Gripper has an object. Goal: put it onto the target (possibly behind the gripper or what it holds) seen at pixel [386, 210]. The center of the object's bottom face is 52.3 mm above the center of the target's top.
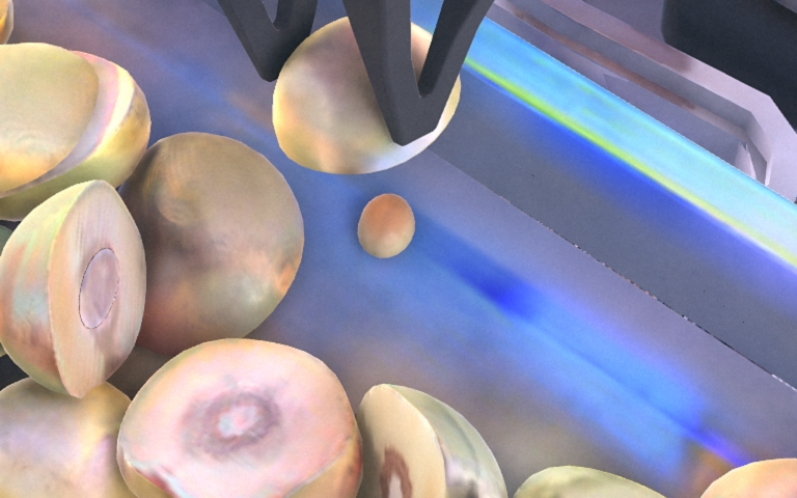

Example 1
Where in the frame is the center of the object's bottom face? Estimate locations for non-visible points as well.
[367, 106]
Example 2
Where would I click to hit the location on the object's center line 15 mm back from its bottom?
[354, 69]
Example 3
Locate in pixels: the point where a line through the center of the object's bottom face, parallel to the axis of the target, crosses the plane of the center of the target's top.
[370, 215]
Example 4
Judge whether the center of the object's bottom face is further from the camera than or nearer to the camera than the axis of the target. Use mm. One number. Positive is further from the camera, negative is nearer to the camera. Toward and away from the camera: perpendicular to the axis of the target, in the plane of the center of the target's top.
-1.8
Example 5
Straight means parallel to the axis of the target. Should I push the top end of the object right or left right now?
Right
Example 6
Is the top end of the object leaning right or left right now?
Left
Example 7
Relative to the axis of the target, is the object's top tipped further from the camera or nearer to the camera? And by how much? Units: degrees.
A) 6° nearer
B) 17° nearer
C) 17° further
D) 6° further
D
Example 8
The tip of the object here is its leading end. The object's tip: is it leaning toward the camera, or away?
toward
